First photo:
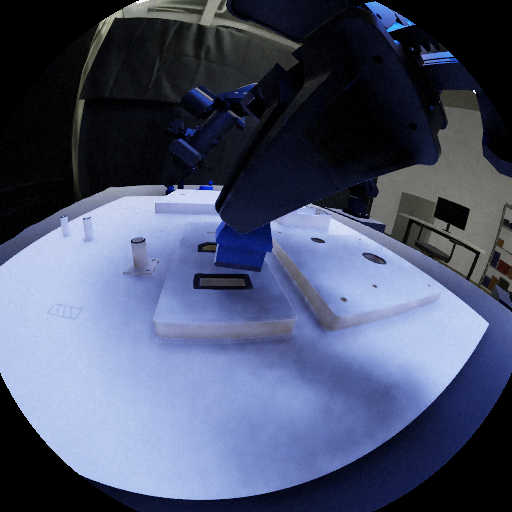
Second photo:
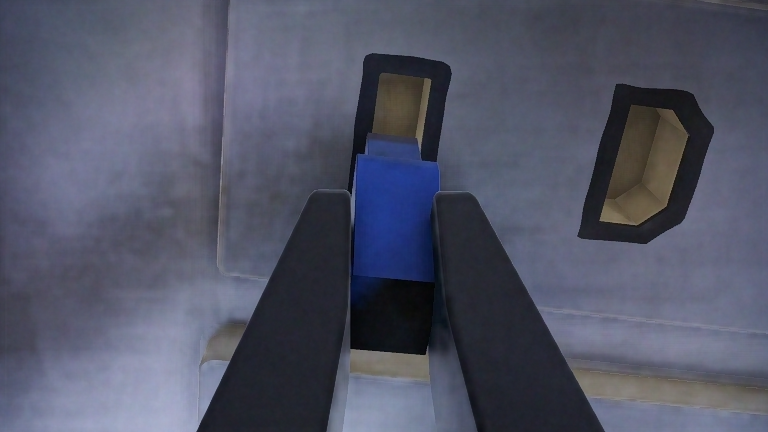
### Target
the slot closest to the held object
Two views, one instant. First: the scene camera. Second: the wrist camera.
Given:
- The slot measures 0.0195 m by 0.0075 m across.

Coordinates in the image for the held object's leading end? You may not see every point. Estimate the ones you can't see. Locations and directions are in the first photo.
(237, 265)
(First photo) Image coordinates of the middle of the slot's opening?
(222, 281)
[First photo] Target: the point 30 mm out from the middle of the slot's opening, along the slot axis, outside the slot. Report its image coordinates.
(227, 210)
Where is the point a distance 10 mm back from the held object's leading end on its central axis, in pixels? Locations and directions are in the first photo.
(242, 242)
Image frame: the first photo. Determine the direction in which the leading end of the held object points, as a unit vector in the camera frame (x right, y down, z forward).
[-0.25, 0.91, 0.34]
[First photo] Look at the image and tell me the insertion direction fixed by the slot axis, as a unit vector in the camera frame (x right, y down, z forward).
[-0.13, 0.90, 0.41]
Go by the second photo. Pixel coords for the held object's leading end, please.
(383, 197)
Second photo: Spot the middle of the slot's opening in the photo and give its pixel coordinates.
(396, 142)
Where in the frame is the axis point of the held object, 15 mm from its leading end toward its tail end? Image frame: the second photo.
(387, 259)
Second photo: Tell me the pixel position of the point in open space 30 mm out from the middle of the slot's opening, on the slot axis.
(406, 226)
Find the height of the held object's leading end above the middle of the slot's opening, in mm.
8.3
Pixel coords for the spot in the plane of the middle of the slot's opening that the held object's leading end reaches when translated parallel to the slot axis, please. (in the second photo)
(382, 176)
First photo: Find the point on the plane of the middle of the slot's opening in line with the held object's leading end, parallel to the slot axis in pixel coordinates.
(235, 282)
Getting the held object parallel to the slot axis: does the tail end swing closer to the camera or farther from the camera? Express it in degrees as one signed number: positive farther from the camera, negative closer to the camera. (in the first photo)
-3
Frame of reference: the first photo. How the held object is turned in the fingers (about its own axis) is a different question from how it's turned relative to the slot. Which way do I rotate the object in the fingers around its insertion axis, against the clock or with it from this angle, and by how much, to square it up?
Against the clock, 6°
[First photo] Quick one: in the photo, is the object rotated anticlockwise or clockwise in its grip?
It's rotated clockwise in its grip.
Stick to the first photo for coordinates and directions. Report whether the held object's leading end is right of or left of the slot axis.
right
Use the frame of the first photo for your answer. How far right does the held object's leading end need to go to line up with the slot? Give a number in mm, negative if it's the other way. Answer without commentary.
-5.6
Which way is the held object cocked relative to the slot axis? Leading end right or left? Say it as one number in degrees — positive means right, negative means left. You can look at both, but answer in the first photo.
-7
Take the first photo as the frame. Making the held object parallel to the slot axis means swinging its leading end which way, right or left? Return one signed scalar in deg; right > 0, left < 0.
7
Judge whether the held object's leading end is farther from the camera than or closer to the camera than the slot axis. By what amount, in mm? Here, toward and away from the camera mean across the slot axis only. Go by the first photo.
0.6 mm closer
